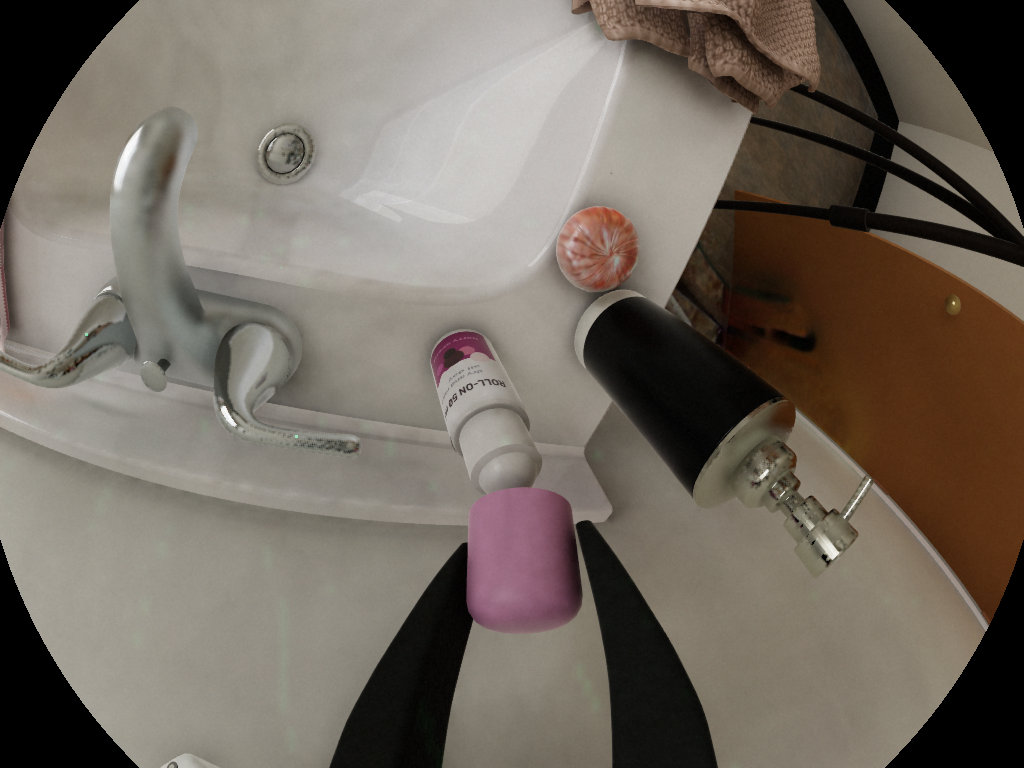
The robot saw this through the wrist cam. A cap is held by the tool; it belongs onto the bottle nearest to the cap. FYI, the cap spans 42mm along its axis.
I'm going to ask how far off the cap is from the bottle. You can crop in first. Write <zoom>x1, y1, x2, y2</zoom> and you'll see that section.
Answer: <zoom>440, 460, 630, 650</zoom>
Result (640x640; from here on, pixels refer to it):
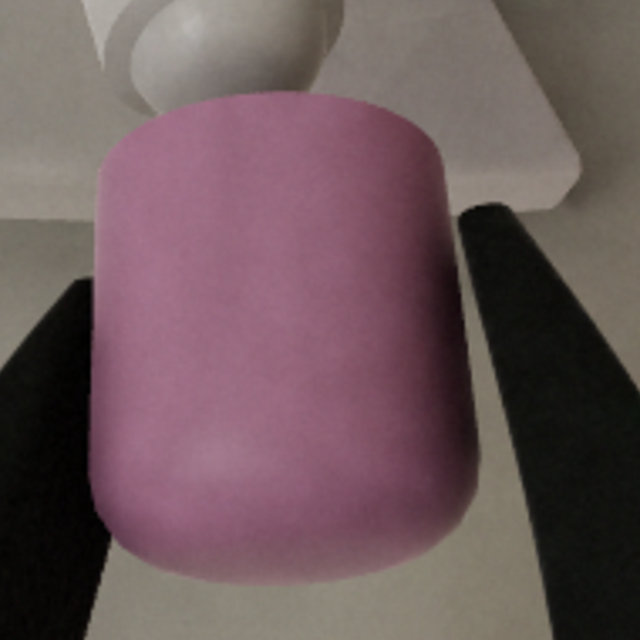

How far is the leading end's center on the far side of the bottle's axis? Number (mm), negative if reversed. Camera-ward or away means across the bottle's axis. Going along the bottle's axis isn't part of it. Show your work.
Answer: Leading end at (270, 186), bottle at (255, 109)
Gap along the axis ≈ 12.5 mm
Pushed straight on, it lands at (236, 100)
Its miss has a component of 15.2 px nearer to the camera
Scale that way ≈ 5.25 px/mm
Offset = 15.2 / 5.25 = 2.9 mm
Answer: -2.9

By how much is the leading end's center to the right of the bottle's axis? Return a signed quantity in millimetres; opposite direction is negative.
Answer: -1.6

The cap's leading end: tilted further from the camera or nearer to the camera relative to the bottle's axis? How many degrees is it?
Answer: 2 deg nearer

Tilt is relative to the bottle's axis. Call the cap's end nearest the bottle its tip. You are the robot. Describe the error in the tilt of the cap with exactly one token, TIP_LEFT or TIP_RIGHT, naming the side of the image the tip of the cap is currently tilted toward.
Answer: TIP_RIGHT
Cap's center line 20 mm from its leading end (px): (279, 358)
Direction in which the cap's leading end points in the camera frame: [-0.03, -0.64, 0.77]
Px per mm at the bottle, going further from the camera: 5.2
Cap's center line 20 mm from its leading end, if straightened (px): (335, 341)
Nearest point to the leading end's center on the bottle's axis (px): (290, 194)
